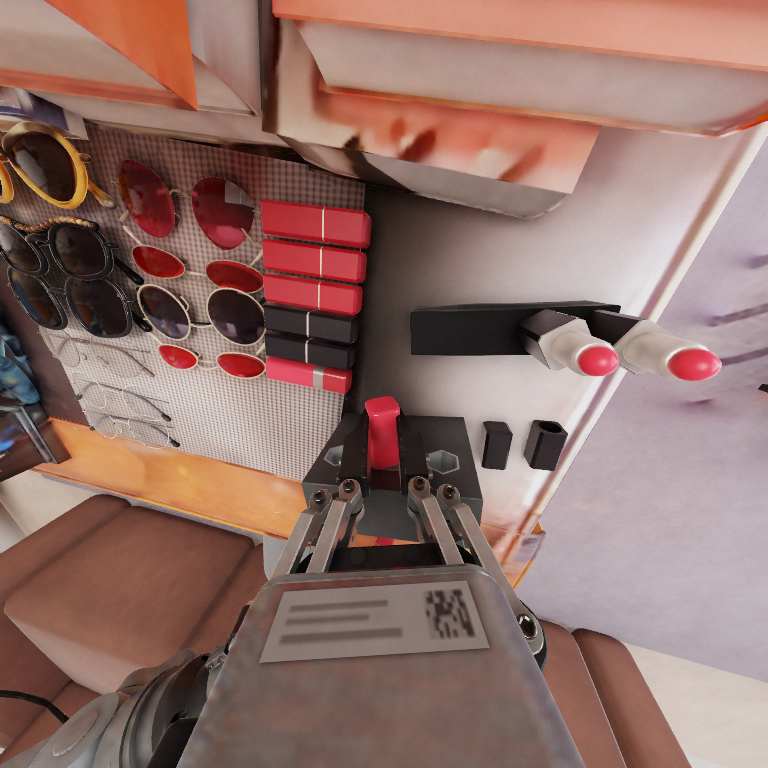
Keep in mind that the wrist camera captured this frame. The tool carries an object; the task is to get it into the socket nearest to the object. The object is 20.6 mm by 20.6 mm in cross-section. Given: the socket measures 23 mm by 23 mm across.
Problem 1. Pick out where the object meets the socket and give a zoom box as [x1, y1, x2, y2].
[330, 380, 440, 490]
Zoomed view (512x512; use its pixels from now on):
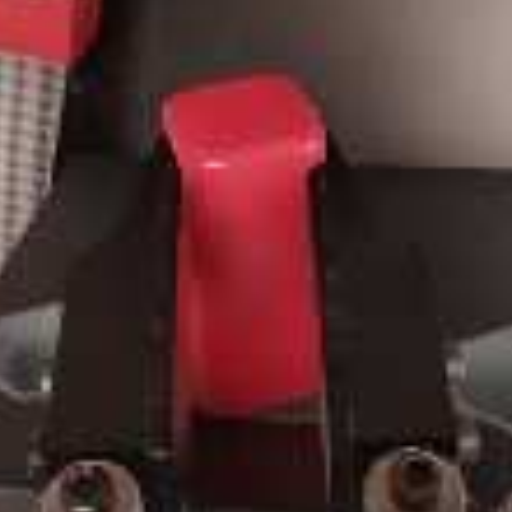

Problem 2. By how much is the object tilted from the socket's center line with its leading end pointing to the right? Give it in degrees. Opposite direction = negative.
-1

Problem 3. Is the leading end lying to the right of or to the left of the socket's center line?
left

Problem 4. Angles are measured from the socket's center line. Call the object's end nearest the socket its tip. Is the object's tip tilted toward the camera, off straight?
No.

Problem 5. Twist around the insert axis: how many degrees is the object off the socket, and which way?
25°, counterclockwise

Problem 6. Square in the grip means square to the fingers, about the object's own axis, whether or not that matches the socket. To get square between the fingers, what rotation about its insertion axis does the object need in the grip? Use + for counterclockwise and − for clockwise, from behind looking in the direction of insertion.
-14°

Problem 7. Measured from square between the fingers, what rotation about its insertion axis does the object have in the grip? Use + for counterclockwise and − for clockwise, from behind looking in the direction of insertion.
14°

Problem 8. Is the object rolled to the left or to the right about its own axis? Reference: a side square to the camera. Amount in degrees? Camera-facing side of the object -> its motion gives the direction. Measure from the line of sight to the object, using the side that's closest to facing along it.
right, 13°
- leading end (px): x=257, y=357
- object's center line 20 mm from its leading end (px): x=251, y=258
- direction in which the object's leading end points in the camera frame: [0.05, 0.89, 0.46]
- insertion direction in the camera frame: [0.07, 0.92, 0.39]
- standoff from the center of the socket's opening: 1.1 mm
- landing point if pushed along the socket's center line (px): x=257, y=363
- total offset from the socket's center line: 2.9 mm
